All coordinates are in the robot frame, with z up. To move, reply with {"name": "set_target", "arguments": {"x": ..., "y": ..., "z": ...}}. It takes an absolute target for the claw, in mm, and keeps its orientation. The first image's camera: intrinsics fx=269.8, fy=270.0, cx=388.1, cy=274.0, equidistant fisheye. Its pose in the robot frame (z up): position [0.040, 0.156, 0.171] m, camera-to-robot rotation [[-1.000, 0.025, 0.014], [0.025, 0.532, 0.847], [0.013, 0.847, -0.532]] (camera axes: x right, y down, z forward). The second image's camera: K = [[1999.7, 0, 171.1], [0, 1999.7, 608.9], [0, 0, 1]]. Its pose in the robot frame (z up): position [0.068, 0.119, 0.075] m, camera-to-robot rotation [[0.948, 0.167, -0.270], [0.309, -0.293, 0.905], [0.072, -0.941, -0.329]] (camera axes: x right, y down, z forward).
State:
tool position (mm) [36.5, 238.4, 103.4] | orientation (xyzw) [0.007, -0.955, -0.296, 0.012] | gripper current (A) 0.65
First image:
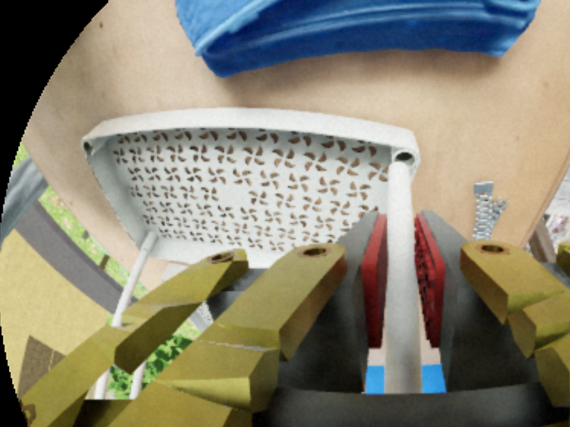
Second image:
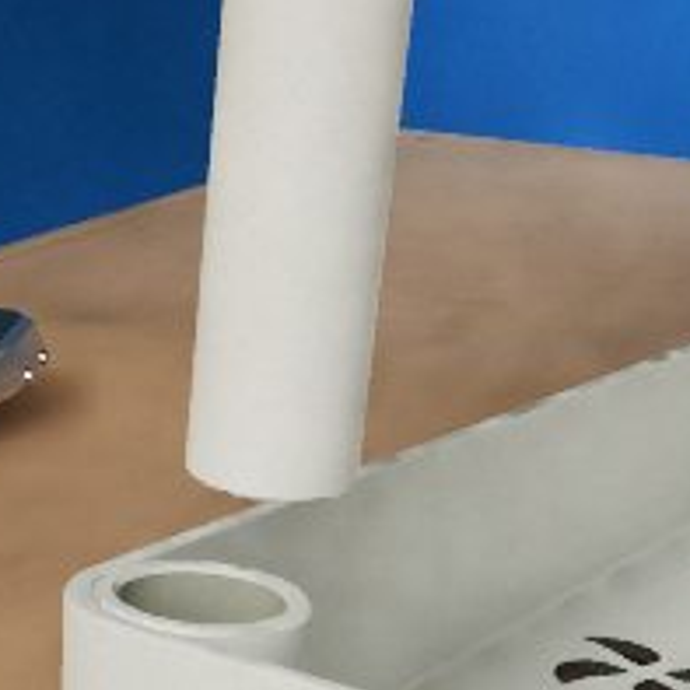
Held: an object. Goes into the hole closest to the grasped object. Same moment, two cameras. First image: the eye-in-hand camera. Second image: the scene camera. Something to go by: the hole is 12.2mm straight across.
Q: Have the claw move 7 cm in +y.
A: {"name": "set_target", "arguments": {"x": 36.5, "y": 308.4, "z": 103.4}}
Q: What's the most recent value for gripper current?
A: 0.65 A
